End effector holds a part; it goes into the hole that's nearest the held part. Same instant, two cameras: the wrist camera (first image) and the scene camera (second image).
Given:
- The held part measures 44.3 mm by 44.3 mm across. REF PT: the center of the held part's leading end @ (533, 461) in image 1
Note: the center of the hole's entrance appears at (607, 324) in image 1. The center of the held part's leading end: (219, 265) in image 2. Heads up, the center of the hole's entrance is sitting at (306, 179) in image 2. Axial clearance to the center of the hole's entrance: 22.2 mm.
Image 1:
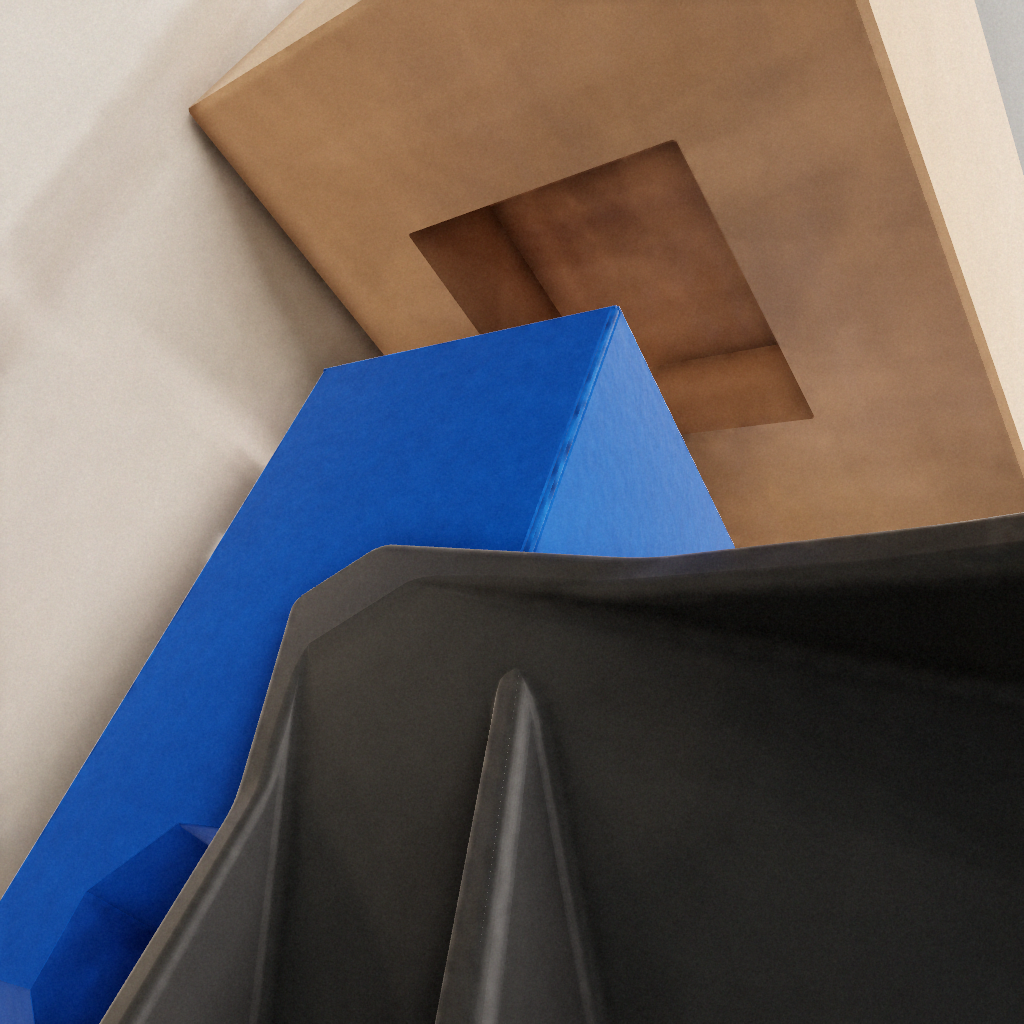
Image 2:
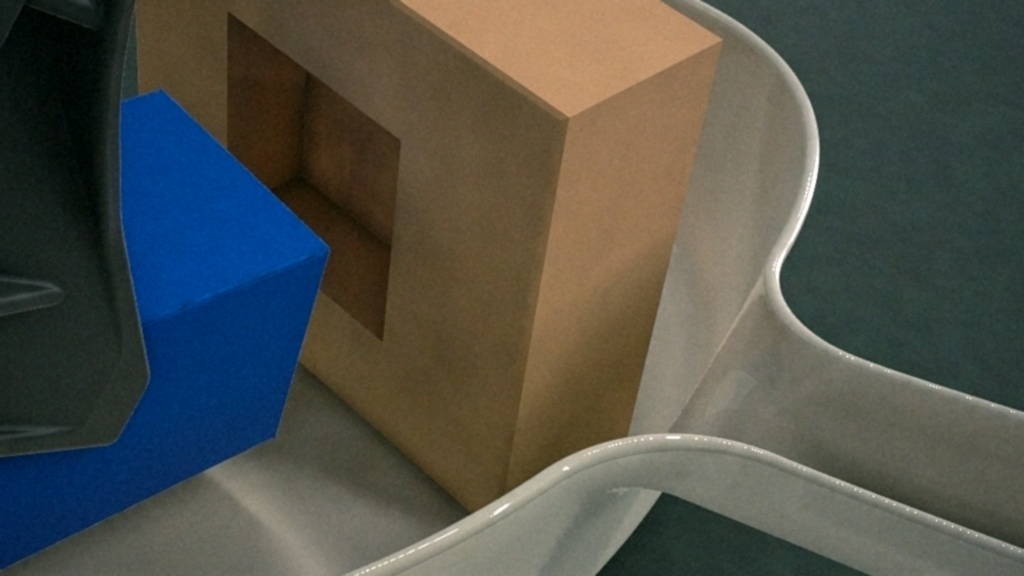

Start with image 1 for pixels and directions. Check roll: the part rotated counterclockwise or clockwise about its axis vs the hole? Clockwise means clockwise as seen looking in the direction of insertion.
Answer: clockwise

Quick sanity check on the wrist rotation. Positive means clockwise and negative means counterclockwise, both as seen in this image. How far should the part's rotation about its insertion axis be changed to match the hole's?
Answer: -6°

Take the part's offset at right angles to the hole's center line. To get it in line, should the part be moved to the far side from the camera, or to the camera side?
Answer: To the camera side, 7 mm.

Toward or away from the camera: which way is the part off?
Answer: Away from the camera

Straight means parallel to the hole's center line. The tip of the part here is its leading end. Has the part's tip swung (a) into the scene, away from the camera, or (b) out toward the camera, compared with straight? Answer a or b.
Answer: a

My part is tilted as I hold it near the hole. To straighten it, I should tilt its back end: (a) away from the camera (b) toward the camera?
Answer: a

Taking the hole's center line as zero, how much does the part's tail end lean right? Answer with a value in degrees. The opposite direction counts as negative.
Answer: +6

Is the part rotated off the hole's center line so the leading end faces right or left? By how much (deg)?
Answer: 6° left
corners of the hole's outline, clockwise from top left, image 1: (407, 234), (675, 138), (815, 418), (562, 448)
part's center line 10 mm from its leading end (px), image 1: (512, 516)
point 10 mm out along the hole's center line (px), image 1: (581, 372)
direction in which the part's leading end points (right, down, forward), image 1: [0.29, -0.75, 0.59]
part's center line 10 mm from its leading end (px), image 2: (171, 284)
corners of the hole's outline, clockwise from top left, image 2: (227, 10), (401, 140), (382, 342), (226, 211)
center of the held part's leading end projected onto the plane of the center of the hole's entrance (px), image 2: (321, 215)
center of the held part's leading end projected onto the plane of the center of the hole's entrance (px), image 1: (592, 353)
